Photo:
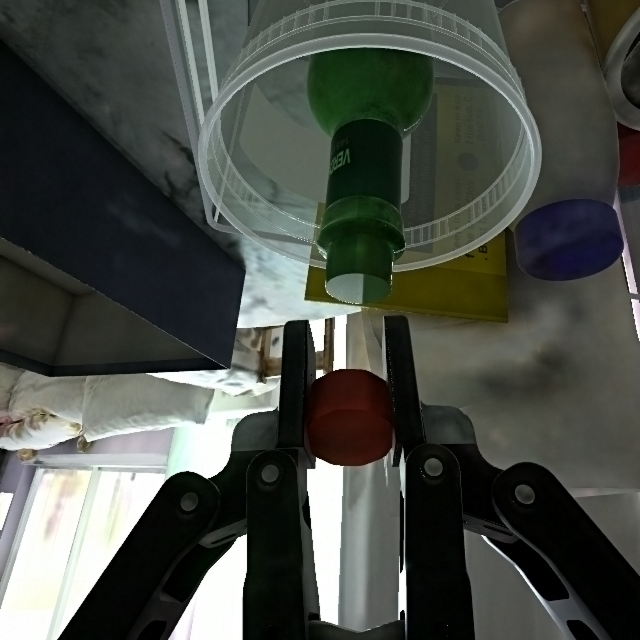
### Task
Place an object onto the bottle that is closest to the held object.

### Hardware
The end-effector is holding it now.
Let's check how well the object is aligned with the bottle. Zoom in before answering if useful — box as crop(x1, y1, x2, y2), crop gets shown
crop(220, 240, 500, 520)
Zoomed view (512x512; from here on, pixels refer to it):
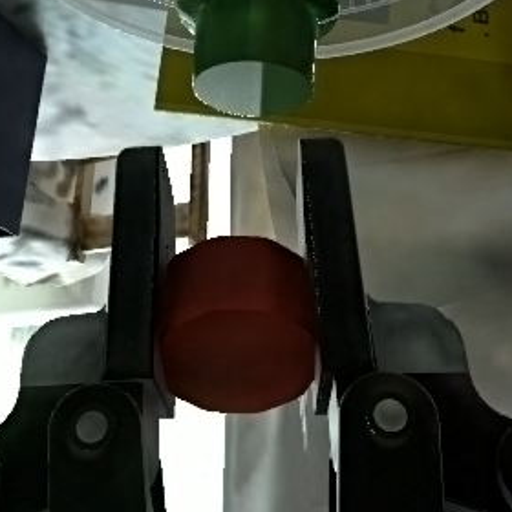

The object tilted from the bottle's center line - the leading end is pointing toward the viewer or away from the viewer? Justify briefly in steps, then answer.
If it were straight, the object would be seen about 76° from end-on
It's seen about 46° from end-on
Its tail end leans 76 - 46 = 30° toward the viewer, so its leading end points away from the viewer
So: Away

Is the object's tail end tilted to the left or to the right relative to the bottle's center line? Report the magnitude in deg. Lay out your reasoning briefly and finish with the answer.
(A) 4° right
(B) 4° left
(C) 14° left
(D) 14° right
Leading end at x=236, y=289
10 mm back along its center line: x=238, y=340
If it were straight, that would be at x=232, y=355
The difference has a component of 5.0 px to the right
At about 6.88 px/mm, that's 5.0 / 6.88 = 0.7 mm
Its tail end leans asin(0.7 / 10) = 4° that way, so its leading end points to the left
So: A

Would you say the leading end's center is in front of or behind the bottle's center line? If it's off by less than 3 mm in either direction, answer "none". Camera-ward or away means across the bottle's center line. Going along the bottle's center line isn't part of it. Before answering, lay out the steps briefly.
Leading end at x=236, y=289, bottle at x=252, y=90
Gap along the axis ≈ 33.2 mm
Pushed straight on, it lands at x=248, y=95
Its miss has a component of 5.1 px away from the viewer
Scale that way ≈ 2.72 px/mm
Offset = 5.1 / 2.72 = 1.9 mm
So: none
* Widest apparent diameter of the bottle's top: 122 px
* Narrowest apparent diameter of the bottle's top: 56 px
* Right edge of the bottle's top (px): x=314, y=94
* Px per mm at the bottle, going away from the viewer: 2.8
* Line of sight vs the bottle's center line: 63°
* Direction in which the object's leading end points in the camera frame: [0.03, -0.60, 0.80]
